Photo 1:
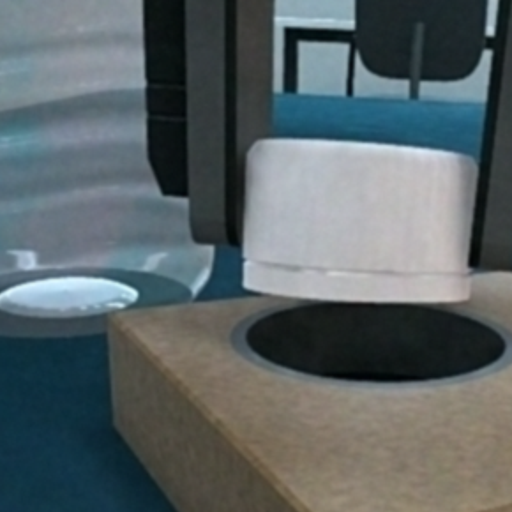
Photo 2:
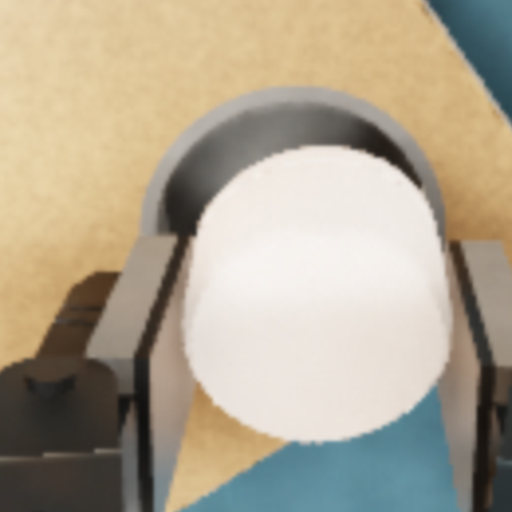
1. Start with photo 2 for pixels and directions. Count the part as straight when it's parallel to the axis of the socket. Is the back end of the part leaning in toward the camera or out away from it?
away
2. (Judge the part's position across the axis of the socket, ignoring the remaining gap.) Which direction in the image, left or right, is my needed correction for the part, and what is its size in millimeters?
Left, 3.3 mm
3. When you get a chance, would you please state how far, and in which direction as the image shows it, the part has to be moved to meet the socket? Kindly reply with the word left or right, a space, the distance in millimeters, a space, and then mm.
left 3.3 mm
